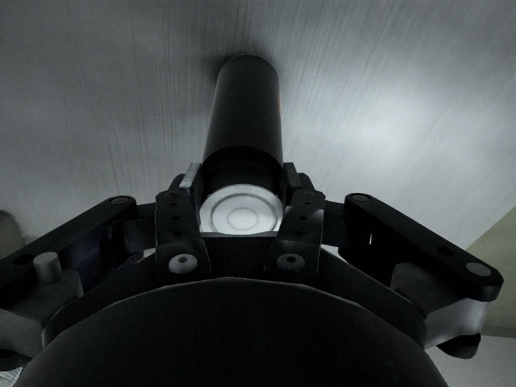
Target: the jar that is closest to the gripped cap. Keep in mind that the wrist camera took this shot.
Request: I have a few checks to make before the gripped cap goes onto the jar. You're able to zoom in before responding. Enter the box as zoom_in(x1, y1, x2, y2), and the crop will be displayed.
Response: zoom_in(150, 90, 320, 260)
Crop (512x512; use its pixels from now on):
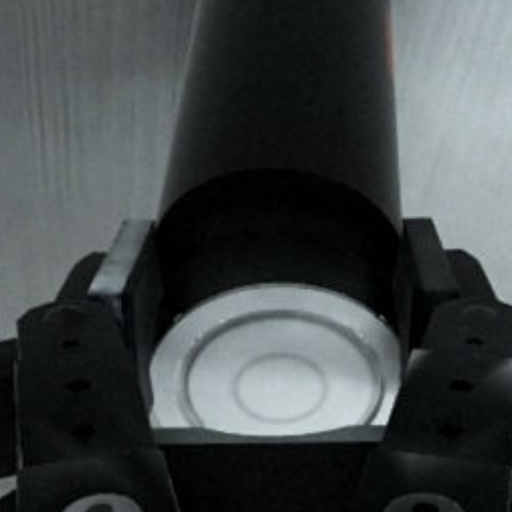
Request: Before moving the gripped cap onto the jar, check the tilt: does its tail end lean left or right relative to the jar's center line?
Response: right
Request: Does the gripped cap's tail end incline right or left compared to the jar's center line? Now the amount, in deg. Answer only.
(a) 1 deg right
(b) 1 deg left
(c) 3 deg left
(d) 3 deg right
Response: d
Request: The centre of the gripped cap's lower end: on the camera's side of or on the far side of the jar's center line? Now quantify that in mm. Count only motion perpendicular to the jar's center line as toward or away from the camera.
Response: far side, 10.2 mm
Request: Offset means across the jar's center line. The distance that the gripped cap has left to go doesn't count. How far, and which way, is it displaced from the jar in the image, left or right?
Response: 1.1 mm right
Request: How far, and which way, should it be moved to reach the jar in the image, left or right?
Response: 1.1 mm left
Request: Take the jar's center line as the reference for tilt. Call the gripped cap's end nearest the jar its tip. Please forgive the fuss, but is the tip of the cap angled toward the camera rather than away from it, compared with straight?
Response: No
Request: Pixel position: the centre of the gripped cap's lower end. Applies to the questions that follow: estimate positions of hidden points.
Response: (279, 335)
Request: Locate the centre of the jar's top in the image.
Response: (277, 267)
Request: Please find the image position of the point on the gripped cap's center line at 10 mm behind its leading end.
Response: (280, 377)
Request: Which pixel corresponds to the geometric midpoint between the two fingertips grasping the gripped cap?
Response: (280, 265)
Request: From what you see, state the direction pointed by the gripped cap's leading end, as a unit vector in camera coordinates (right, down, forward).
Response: [-0.04, -0.64, 0.77]
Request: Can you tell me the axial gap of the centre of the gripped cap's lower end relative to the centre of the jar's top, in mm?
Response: 5.4 mm
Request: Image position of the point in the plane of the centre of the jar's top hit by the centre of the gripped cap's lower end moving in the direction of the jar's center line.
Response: (281, 310)
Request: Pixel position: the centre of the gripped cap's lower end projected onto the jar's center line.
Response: (275, 292)
